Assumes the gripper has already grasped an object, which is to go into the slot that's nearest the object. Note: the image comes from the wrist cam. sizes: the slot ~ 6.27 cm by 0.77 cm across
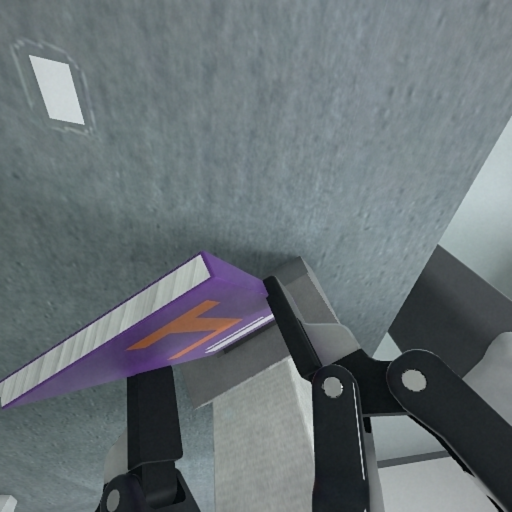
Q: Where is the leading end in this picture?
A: (251, 325)
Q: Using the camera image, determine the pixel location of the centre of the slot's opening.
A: (254, 330)
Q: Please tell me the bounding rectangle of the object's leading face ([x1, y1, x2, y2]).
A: [208, 295, 297, 354]
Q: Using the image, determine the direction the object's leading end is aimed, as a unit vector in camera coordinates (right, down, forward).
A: [0.29, 0.23, 0.93]
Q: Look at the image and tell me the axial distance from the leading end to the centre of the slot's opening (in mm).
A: 15 mm
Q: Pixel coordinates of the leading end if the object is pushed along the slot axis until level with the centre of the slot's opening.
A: (258, 327)
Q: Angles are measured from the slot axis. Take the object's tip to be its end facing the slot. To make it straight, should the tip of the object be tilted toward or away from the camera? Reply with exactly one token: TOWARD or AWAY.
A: TOWARD
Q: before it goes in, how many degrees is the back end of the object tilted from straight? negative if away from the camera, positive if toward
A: +2°
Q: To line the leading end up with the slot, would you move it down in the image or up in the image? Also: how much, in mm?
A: Down, 3 mm
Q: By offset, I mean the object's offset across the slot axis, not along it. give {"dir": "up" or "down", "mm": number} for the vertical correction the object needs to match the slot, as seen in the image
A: {"dir": "down", "mm": 3}
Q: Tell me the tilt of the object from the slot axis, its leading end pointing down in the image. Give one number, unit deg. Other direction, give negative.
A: -4
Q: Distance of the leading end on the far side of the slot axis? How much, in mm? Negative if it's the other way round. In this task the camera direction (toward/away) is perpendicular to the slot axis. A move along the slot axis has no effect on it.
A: -3
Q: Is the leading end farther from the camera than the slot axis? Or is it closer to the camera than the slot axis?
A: Closer
